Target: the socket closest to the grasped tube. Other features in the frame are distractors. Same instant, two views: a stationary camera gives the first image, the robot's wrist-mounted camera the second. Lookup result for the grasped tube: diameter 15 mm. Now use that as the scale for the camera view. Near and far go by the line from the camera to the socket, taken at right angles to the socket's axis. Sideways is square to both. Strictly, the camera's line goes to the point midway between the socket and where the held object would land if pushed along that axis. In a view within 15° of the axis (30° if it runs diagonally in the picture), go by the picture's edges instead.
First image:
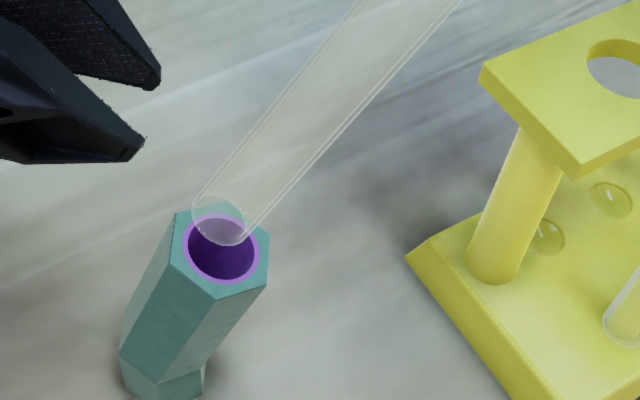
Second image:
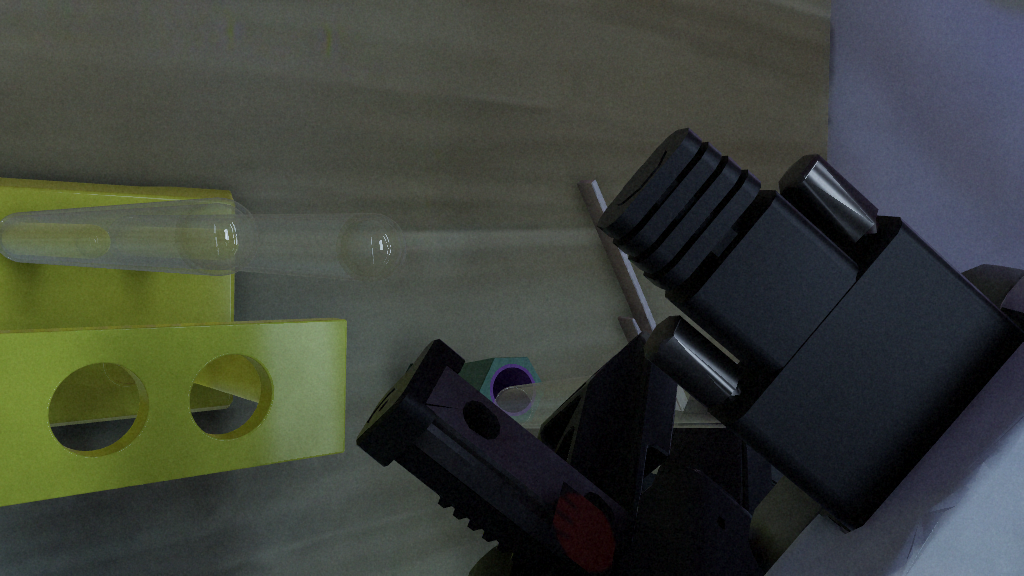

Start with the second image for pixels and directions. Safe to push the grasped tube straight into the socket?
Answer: Not yet. Swing the grasped tube's tail end 11° away from the camera, pivoting on its leading end. Shift the grasped tube 6.1 mm up in the image and 1.7 mm away from the camera. Then push it straight in.
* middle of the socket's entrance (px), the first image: (221, 248)
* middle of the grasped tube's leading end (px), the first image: (219, 219)
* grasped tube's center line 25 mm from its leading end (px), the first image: (272, 158)
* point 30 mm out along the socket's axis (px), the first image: (264, 181)
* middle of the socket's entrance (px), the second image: (513, 389)
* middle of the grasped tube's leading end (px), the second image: (513, 407)
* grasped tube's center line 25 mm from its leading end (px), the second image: (535, 405)
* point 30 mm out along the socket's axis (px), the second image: (554, 385)
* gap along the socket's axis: 2.5 mm
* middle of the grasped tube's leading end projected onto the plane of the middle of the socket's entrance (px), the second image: (510, 407)
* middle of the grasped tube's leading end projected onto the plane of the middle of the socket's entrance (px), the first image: (216, 224)
